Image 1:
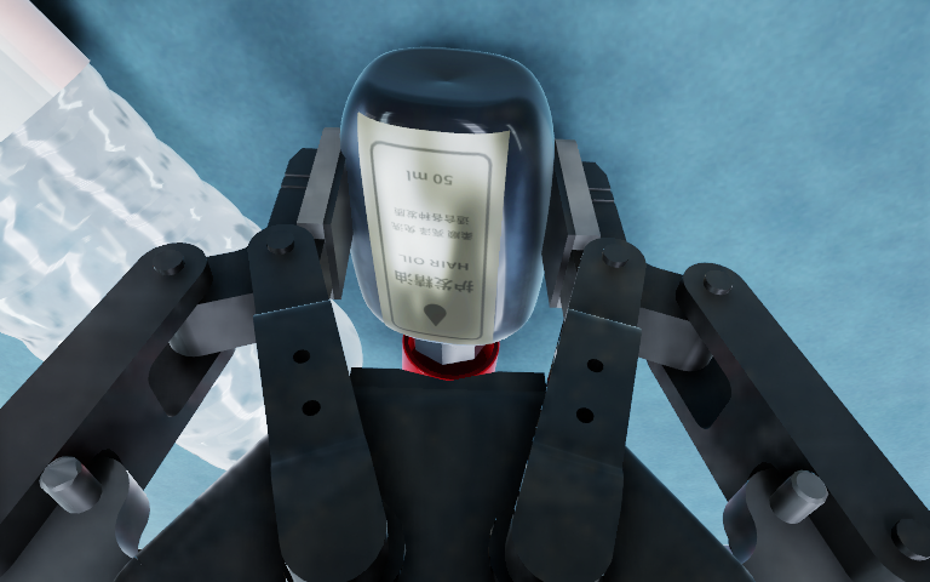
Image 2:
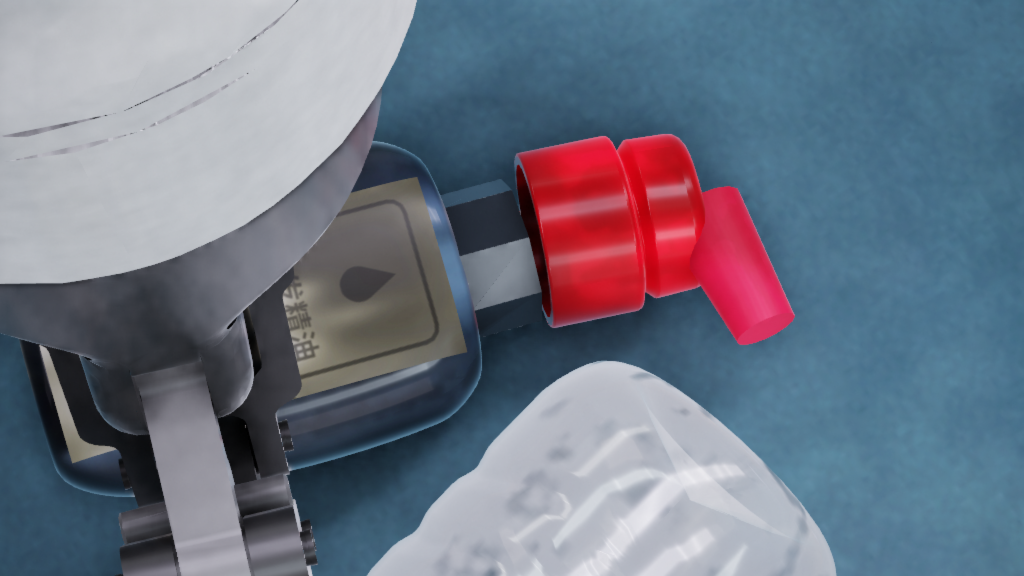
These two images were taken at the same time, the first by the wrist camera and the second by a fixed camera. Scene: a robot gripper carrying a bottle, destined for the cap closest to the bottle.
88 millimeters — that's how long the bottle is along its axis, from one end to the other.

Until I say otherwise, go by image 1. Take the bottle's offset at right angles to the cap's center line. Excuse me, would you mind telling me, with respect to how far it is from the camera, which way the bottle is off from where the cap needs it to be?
Too far from the camera
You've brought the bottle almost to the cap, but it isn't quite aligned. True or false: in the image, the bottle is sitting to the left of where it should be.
True
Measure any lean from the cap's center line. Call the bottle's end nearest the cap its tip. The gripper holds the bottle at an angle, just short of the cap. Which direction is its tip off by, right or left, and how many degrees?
Right, 4 degrees
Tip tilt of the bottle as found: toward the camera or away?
As found, the tip is tilted 2° away from the camera.
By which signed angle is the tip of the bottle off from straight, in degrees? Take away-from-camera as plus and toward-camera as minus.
+2°
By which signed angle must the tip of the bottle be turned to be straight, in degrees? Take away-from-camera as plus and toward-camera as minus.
-2°
